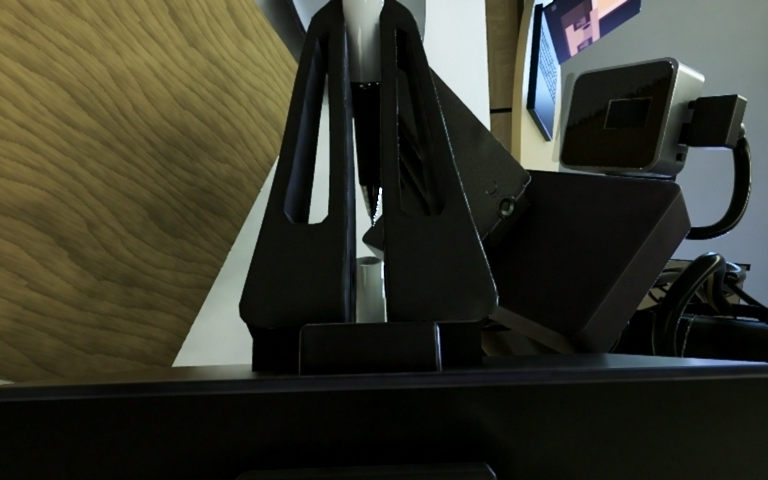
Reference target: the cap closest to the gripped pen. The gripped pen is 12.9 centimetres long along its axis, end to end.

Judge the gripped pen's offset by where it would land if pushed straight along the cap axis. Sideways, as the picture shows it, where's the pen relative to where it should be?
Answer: Too far right

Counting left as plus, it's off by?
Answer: -1.8 mm

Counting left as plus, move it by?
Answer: 1.8 mm

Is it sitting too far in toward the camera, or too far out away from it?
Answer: Too far in toward the camera

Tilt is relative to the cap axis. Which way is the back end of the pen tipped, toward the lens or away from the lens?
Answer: Toward the lens

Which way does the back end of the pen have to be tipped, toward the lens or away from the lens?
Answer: Away from the lens

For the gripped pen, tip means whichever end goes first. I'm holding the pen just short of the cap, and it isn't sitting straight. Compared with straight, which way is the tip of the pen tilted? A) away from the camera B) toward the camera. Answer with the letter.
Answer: A
